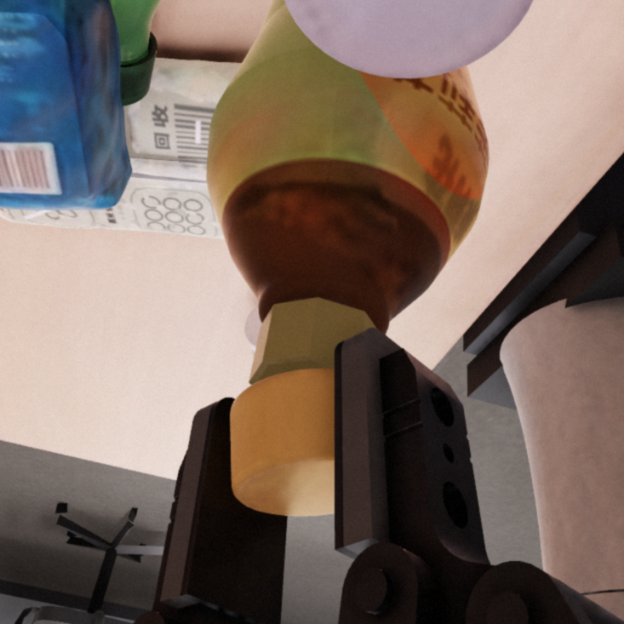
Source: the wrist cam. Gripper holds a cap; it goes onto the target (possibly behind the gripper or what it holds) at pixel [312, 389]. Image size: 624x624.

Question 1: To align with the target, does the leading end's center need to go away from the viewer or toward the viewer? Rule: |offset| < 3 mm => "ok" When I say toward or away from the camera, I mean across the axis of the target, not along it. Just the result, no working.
ok
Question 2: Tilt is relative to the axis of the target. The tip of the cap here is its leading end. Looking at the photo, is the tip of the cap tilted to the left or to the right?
To the left.
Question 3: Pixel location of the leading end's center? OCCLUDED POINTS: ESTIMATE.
(310, 404)
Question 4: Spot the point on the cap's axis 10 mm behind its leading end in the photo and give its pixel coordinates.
(314, 455)
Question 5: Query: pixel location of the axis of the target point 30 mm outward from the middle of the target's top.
(289, 552)
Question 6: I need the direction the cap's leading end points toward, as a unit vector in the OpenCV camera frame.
[-0.07, -0.75, 0.66]
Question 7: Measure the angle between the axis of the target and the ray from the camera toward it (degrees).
64
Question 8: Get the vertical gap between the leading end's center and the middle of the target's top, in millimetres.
3
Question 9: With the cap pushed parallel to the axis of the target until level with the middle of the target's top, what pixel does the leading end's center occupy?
(313, 388)
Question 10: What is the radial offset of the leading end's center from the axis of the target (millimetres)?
0
